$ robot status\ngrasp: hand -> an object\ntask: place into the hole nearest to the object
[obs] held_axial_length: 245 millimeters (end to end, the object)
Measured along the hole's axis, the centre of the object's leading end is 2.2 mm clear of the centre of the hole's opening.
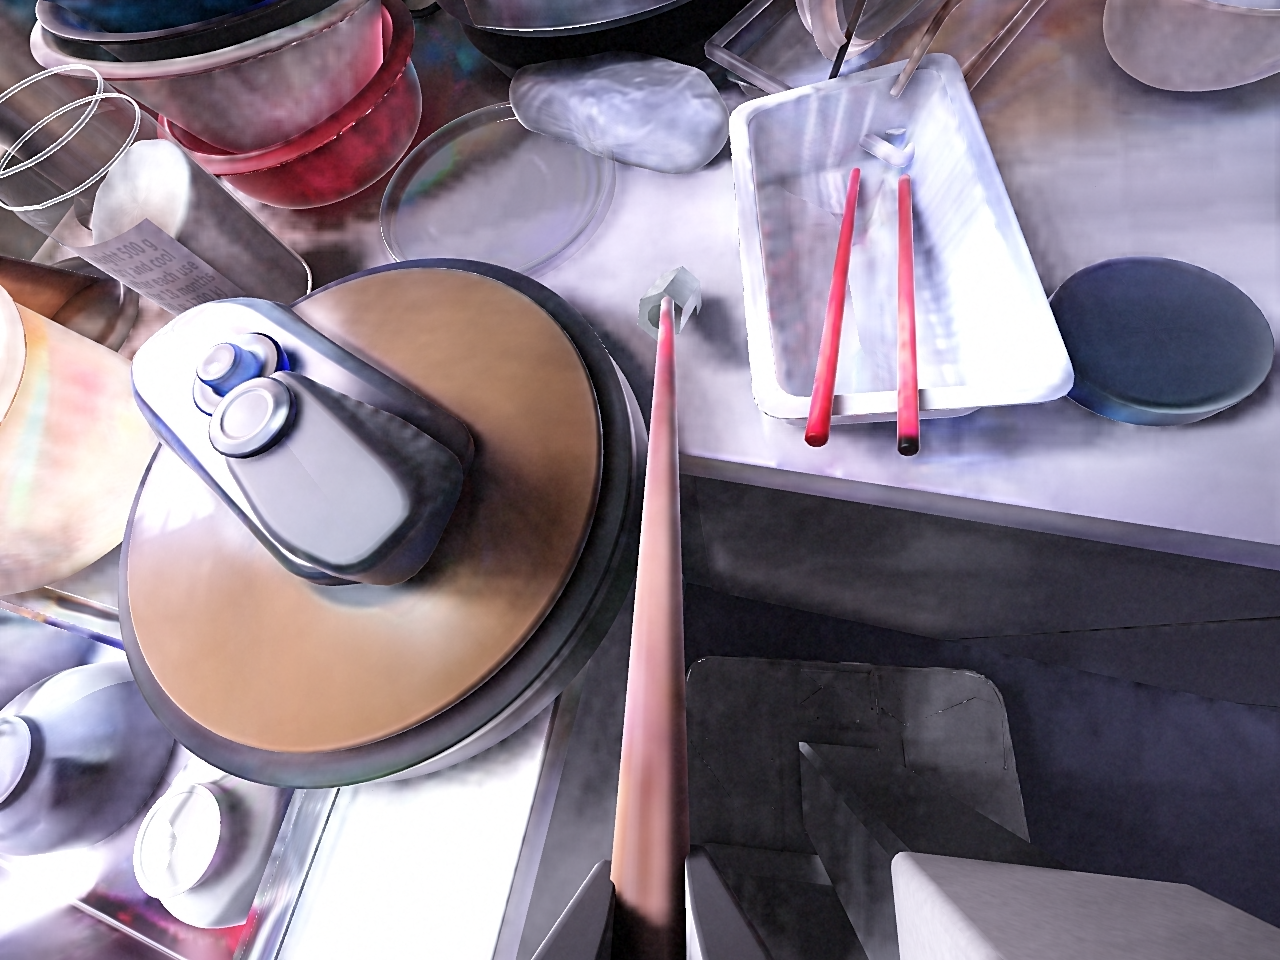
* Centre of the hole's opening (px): (659, 317)
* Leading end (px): (667, 302)
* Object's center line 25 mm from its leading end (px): (667, 320)
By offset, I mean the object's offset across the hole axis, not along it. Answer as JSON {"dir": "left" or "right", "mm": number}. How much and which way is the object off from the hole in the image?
{"dir": "right", "mm": 4.3}
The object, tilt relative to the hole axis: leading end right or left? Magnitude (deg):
Left, 12 degrees
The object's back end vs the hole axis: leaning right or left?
Right
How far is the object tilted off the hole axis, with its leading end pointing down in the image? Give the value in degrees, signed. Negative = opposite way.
-1
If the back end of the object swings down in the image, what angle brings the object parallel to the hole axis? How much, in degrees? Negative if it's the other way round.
-1
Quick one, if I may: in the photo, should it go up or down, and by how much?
Down, 8.5 mm
